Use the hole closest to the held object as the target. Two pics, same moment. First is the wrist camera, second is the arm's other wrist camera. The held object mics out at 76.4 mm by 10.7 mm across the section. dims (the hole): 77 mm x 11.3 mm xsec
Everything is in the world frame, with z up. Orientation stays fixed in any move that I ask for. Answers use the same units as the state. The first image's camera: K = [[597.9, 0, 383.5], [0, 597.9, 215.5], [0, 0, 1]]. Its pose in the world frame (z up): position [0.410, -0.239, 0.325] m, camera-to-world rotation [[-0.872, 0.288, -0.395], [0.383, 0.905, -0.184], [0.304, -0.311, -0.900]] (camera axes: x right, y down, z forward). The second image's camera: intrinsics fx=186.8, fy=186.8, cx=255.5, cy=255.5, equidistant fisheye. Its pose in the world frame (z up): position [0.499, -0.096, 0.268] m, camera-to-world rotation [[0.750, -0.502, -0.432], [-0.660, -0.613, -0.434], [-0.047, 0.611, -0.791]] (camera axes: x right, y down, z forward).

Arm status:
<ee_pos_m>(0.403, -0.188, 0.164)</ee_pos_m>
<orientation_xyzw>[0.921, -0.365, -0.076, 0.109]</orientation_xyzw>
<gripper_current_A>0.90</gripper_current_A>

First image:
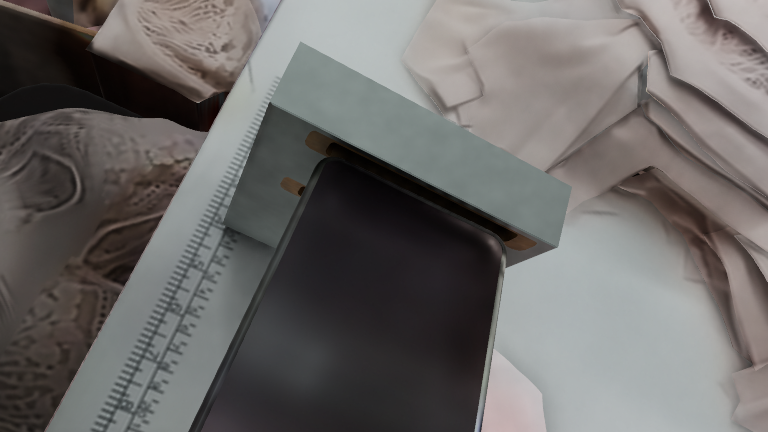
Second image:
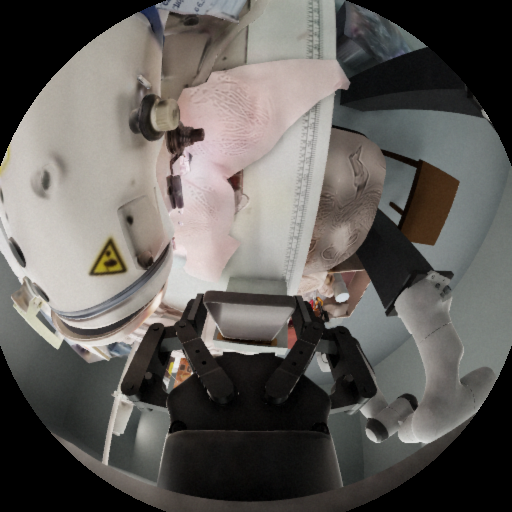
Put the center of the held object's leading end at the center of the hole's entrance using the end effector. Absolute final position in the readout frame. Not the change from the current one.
(0.401, -0.189, 0.168)
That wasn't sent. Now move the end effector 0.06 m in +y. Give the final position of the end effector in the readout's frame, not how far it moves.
(0.403, -0.128, 0.164)
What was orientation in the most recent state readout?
[0.921, -0.365, -0.076, 0.109]
